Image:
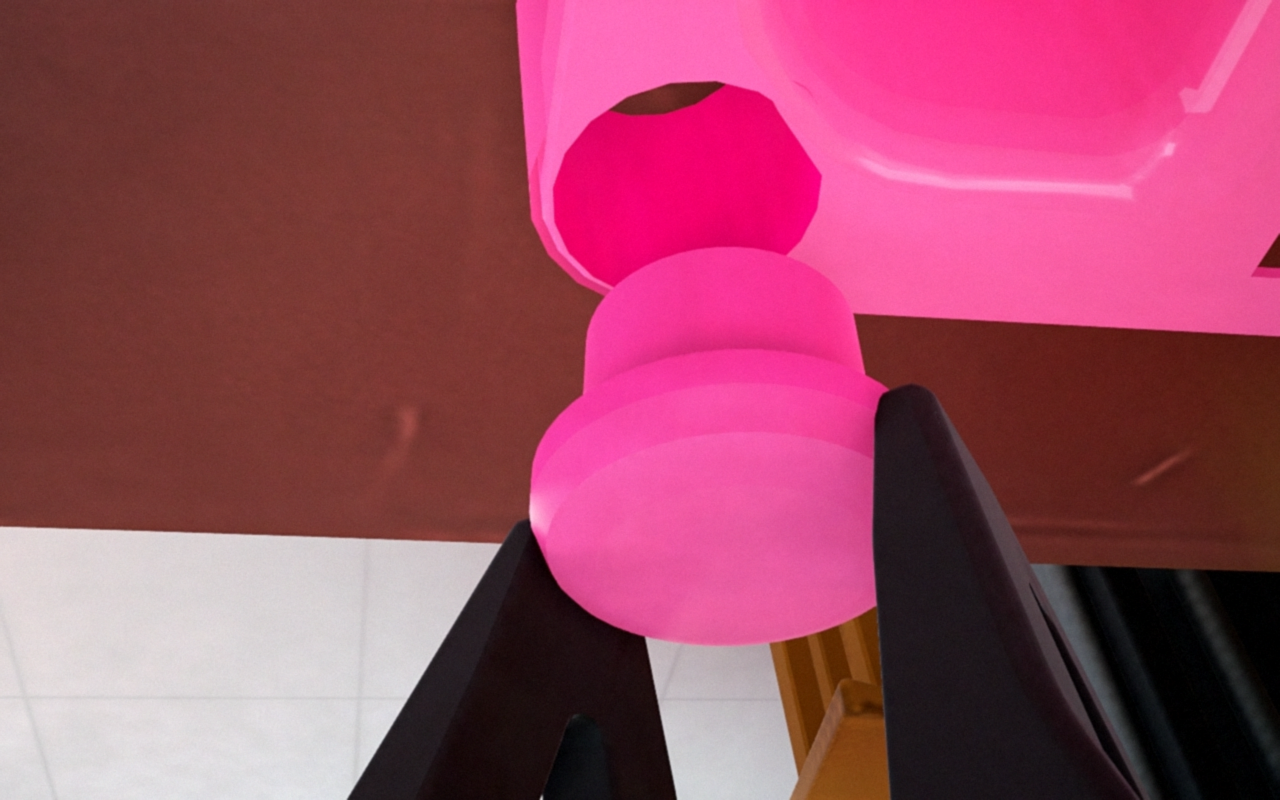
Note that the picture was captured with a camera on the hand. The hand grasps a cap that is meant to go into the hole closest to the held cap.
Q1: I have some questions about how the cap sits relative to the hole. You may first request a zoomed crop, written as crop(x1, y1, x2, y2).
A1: crop(330, 100, 1030, 800)
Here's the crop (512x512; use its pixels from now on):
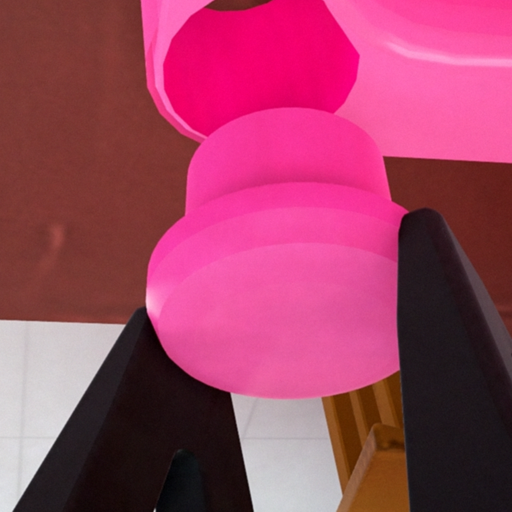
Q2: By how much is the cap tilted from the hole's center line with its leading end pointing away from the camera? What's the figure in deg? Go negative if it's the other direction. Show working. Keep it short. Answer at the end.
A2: If it were straight, the cap would be seen about 45° from end-on
It's seen about 47° from end-on
Its tail end leans 47 - 45 = 2° further from the camera, so its leading end points nearer to the camera
=> -2
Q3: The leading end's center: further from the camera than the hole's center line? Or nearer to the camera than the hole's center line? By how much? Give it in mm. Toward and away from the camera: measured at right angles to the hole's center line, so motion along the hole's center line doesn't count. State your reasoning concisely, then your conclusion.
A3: Leading end at (285, 180), hole at (261, 72)
Gap along the axis ≈ 15.8 mm
Pushed straight in, it lands at (266, 92)
Its miss has a component of 20.6 px further from the camera
Scale that way ≈ 6.44 px/mm
Offset = 20.6 / 6.44 = 3.2 mm
=> Further, 3.2 mm
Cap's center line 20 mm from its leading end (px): (296, 329)
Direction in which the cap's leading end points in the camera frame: [-0.01, -0.76, 0.65]
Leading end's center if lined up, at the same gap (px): (280, 160)
